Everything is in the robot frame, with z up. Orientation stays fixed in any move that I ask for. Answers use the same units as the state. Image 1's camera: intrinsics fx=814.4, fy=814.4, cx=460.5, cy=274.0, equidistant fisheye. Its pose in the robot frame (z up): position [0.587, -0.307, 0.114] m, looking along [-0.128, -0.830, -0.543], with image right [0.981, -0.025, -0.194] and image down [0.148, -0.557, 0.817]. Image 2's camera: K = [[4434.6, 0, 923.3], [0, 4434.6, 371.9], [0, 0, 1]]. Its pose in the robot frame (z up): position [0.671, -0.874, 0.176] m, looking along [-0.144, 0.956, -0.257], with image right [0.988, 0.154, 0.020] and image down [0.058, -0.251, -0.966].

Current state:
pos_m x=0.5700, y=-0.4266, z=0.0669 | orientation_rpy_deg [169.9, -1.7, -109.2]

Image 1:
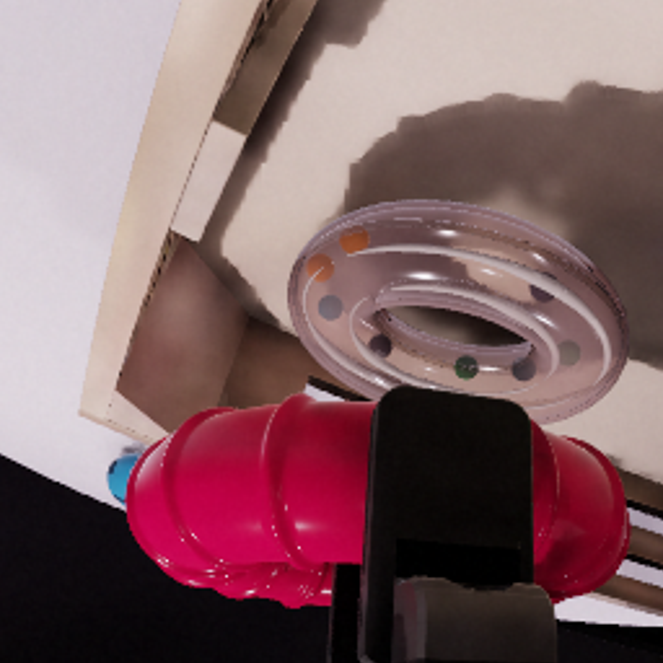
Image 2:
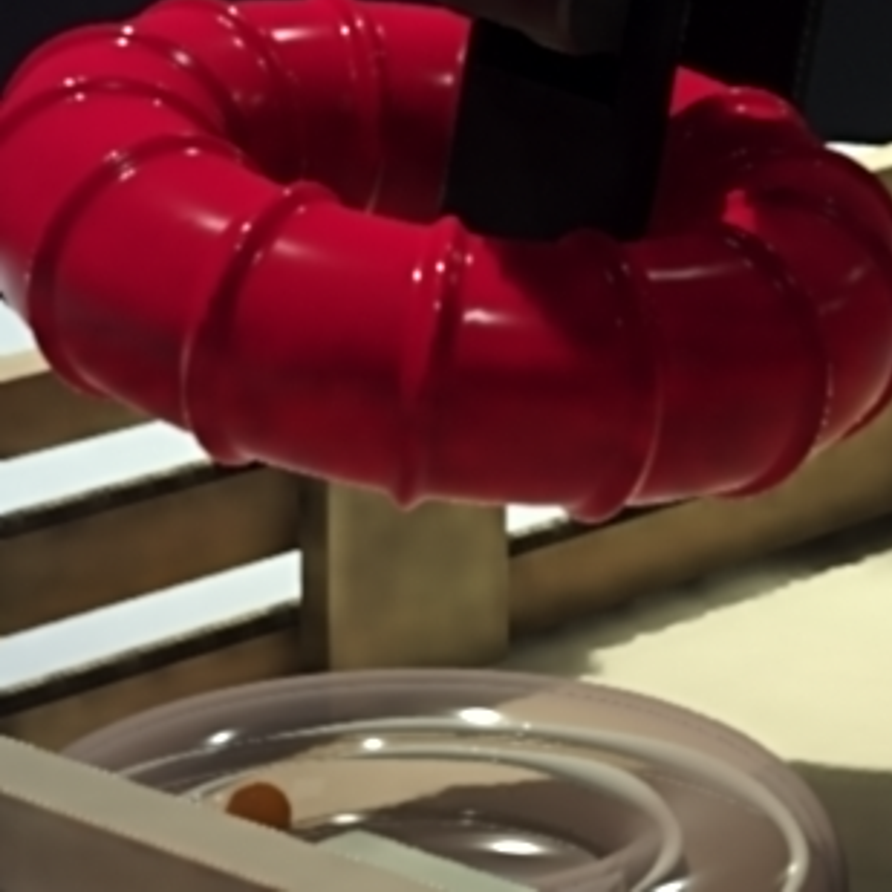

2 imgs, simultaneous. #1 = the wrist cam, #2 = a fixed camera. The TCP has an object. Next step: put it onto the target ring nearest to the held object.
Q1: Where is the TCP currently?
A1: x=0.5700, y=-0.4266, z=0.0669
